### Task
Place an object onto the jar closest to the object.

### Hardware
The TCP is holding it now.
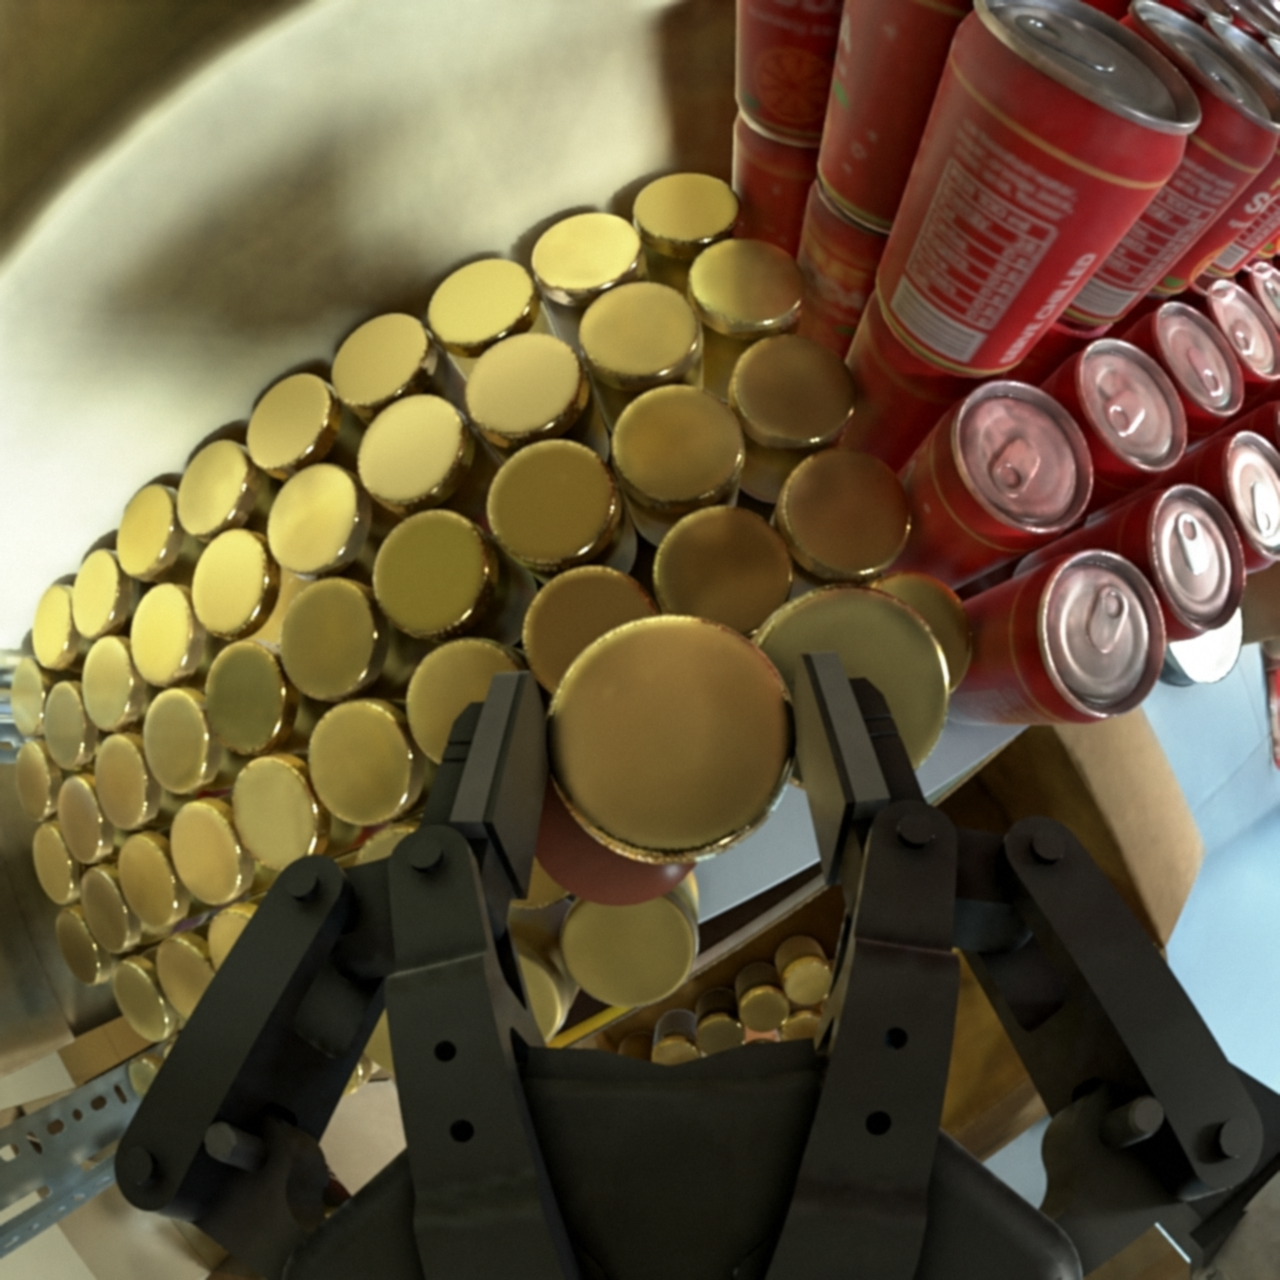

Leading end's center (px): [671, 741]
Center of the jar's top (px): [614, 817]
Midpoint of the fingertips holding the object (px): [668, 713]
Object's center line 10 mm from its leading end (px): [669, 729]
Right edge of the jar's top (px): [710, 818]
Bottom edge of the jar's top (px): [614, 907]
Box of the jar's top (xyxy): [524, 725, 708, 905]
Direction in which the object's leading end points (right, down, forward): [0.09, 0.39, 0.92]
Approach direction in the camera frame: [0.09, 0.11, 0.99]
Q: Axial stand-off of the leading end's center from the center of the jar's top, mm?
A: Unclear when looking along the axis: probably 4 to 19 mm. A side view would help.
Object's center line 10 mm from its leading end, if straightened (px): [669, 744]
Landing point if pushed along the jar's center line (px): [673, 738]
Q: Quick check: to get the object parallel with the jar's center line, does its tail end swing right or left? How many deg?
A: 0°
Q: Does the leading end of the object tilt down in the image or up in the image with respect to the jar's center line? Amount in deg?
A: Down, 17°
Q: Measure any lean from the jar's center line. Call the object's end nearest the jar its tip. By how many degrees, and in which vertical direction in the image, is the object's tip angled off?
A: 17° down
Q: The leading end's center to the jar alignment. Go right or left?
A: Left
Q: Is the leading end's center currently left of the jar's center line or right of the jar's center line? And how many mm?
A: Right, 14 mm
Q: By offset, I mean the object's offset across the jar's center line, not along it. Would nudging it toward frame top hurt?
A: Yes
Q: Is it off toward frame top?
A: Yes
